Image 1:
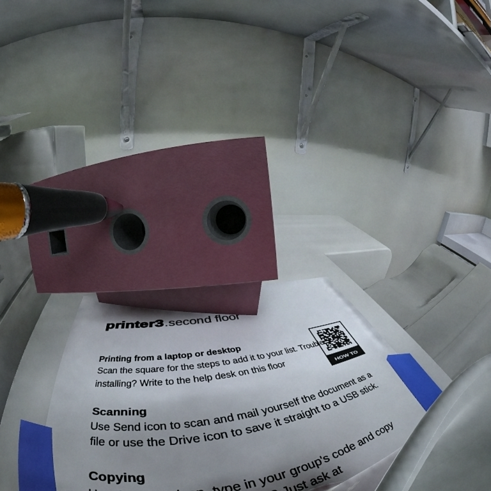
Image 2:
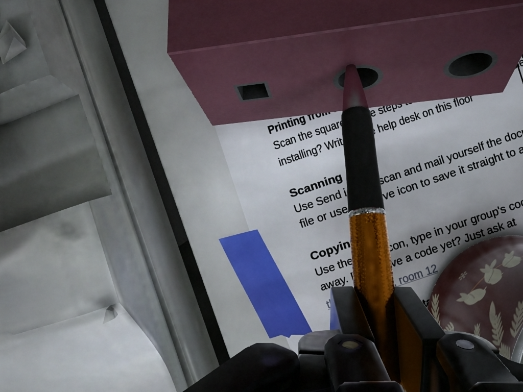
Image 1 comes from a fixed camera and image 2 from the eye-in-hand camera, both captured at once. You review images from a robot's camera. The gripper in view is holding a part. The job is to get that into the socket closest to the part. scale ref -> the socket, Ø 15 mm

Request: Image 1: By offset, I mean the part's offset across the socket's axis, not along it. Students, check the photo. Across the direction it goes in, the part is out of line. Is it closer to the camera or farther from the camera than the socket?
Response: Farther
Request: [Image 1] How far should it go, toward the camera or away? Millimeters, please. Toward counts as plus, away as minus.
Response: +3 mm
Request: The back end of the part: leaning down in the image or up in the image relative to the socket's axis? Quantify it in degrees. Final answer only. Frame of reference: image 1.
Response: 1 deg down
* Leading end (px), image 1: (119, 208)
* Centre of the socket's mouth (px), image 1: (128, 231)
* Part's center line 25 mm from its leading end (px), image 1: (85, 208)
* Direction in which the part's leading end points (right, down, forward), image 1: [-0.02, -0.14, 0.99]
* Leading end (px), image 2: (350, 66)
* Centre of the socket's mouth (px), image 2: (357, 78)
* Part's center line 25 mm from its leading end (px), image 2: (357, 130)
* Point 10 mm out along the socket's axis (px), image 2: (360, 102)
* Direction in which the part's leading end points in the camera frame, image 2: [-0.04, -0.95, 0.30]
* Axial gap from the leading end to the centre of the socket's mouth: 1 mm
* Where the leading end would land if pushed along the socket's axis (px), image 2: (350, 65)
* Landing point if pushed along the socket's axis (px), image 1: (120, 208)
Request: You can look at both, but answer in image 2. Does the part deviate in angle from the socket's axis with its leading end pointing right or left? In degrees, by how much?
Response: 0 deg
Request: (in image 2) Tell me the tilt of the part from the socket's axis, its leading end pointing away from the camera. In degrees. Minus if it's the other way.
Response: -1
